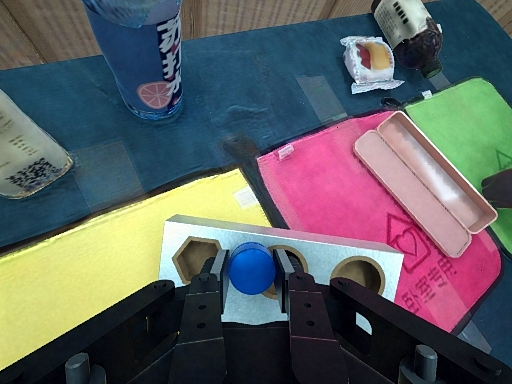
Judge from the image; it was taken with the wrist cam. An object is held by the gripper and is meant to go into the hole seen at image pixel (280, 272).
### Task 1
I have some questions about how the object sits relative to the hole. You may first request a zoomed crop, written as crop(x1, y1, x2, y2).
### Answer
crop(180, 160, 370, 350)
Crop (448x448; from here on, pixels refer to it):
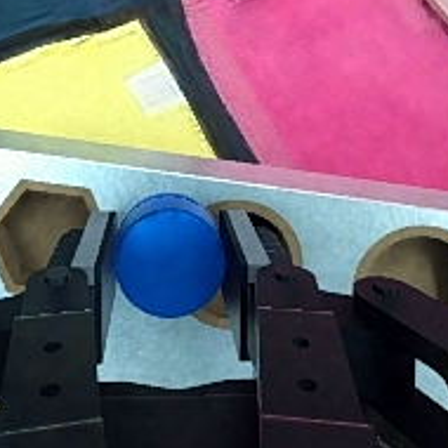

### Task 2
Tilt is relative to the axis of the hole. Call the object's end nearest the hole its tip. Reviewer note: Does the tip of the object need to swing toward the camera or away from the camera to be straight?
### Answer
The tip needs to swing 4.3° toward the camera.

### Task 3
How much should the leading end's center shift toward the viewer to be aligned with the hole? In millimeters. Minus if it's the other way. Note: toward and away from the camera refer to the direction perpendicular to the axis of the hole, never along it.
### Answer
-12

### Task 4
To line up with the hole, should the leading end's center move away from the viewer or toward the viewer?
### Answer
Away

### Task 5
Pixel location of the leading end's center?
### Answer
[168, 243]

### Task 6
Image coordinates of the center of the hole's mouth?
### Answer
[235, 265]

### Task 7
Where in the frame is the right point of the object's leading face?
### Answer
[219, 234]

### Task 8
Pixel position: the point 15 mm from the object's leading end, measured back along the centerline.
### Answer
[169, 262]

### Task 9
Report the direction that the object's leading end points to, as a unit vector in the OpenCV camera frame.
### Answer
[-0.03, -0.02, 1.00]

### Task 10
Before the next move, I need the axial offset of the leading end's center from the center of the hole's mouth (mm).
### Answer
5 mm

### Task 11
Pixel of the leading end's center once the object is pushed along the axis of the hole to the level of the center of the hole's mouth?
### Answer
[168, 236]
